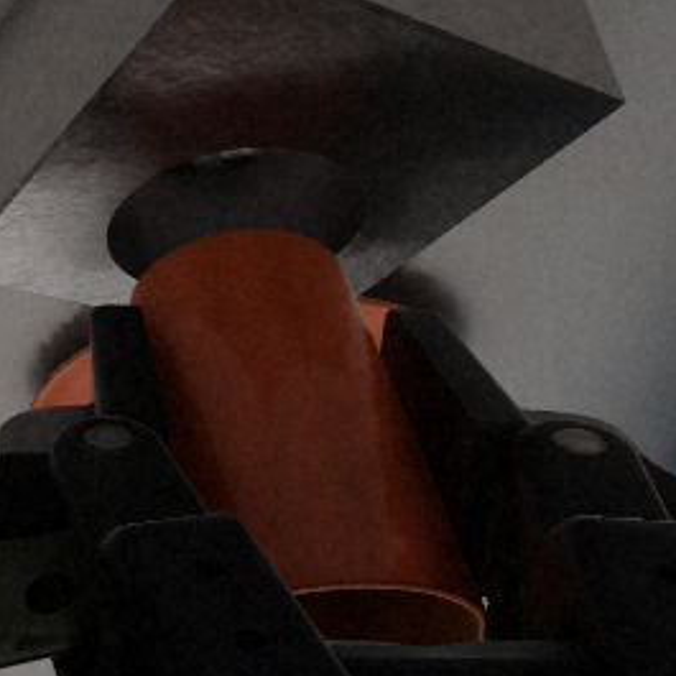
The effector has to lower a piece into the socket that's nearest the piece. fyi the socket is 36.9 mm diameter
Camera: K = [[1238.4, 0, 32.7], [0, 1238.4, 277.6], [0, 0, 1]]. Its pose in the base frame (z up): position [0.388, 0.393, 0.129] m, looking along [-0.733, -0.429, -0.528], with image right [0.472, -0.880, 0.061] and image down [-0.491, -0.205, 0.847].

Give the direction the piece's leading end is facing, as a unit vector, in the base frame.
[-0.09, -0.05, -0.99]
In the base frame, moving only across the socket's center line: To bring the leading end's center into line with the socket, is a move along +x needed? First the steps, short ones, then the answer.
Move right ≈ 1.6 mm, along [0.66, -0.75, 0.00]
Move farther from the camera ≈ -3.2 mm, along [-0.75, -0.66, 0.00]
x: 1.6 × 0.66 + -3.2 × -0.75 = 3.5 mm
Answer: yes
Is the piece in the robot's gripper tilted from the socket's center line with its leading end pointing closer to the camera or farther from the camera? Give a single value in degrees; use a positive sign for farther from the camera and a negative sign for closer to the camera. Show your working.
If it were straight, the piece would be seen about 60° from end-on
It's seen about 54° from end-on
Its back end leans 60 - 54 = 6° closer to the camera, so its leading end points farther from the camera
Answer: 6
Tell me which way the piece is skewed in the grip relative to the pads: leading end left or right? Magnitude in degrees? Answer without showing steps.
3 degrees left
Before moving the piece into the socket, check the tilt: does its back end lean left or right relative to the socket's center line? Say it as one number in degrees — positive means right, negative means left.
1
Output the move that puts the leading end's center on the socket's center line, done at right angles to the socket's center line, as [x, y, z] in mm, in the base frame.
[3.5, 0.9, 0.0]
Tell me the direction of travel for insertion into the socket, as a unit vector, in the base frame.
[0.00, 0.00, -1.00]
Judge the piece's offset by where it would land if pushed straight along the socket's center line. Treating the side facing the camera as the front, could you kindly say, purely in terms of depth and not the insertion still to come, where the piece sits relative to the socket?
Behind it
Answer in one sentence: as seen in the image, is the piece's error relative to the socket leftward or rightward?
Its error is leftward.
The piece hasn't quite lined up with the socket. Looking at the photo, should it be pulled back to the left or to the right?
It should be pulled back to the right.
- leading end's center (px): (235, 294)
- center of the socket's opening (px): (235, 227)
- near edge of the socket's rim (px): (222, 151)
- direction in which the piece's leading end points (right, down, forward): [-0.06, -0.79, 0.61]
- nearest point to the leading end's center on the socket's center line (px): (245, 281)
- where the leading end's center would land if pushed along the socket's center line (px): (226, 241)
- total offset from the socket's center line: 3.6 mm
